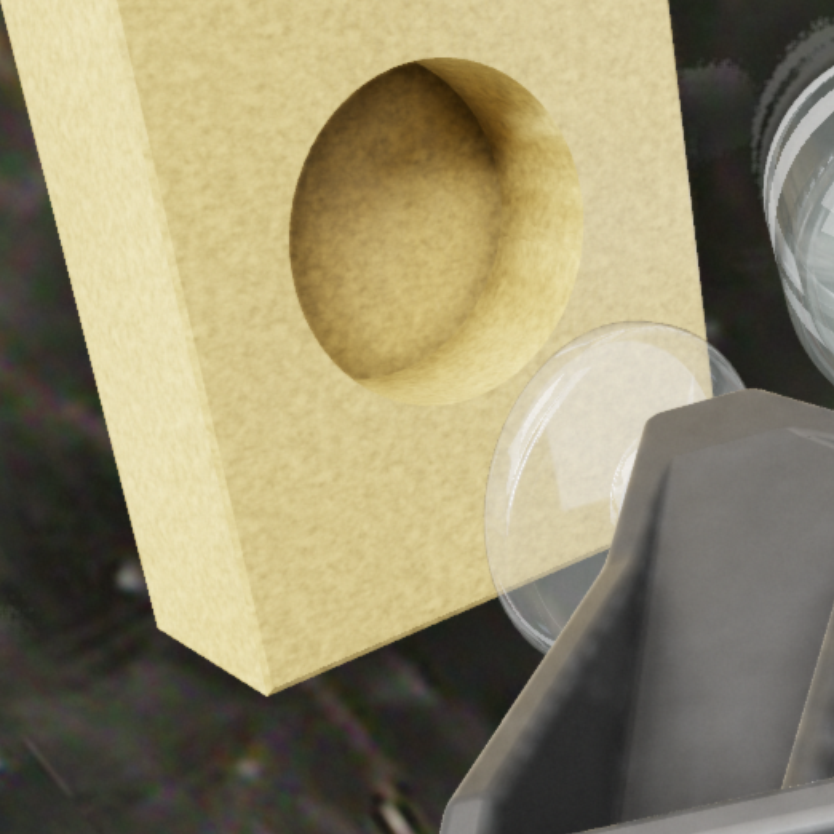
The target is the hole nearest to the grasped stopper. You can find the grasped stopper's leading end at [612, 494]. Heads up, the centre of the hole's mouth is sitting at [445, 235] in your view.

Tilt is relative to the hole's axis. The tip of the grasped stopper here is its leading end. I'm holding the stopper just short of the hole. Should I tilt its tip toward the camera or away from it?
Away from the camera.

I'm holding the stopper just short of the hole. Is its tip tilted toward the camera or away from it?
Toward the camera.

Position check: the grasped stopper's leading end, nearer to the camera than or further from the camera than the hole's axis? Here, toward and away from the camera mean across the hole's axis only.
further

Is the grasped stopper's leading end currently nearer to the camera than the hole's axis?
no

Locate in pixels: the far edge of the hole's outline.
[575, 279]

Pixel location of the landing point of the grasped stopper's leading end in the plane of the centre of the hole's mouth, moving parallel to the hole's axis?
[460, 440]

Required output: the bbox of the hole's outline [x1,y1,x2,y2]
[289, 57, 583, 404]

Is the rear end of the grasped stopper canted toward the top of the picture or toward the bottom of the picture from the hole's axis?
up

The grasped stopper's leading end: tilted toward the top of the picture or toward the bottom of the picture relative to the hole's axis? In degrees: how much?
4.1° down
